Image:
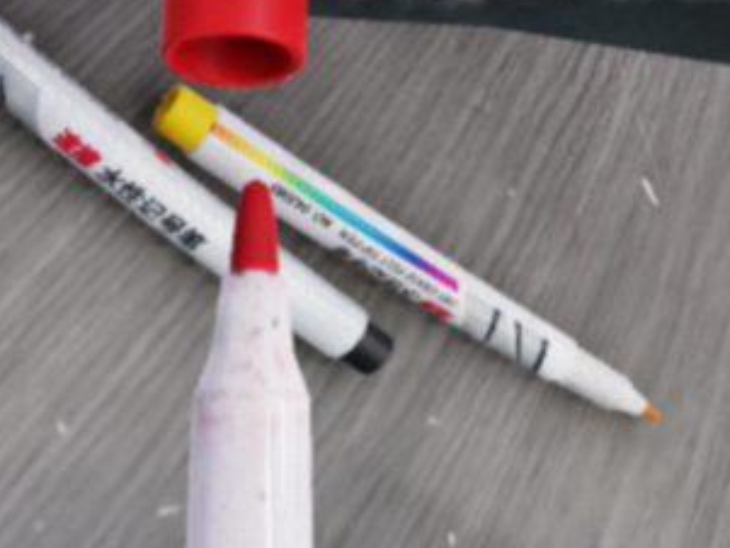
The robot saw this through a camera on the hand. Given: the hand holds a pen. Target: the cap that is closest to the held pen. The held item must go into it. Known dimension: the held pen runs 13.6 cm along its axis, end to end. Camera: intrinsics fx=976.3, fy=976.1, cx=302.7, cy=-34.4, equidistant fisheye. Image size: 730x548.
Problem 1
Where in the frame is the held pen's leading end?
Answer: (256, 180)
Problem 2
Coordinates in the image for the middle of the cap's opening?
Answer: (231, 62)
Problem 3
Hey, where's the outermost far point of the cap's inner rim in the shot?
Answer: (231, 84)
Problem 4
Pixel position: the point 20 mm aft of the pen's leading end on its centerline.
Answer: (250, 457)
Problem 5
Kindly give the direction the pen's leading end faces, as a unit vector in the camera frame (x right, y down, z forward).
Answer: [0.01, -0.88, 0.48]
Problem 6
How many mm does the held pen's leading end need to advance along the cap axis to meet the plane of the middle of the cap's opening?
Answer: 8.4 mm
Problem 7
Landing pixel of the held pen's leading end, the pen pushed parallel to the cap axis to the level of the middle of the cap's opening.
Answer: (259, 74)
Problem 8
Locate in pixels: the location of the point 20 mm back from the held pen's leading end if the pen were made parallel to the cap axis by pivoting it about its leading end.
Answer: (250, 457)
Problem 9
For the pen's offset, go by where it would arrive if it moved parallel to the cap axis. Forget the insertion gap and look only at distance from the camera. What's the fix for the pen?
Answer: Move it toward the camera.
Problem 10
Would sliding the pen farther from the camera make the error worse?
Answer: Yes
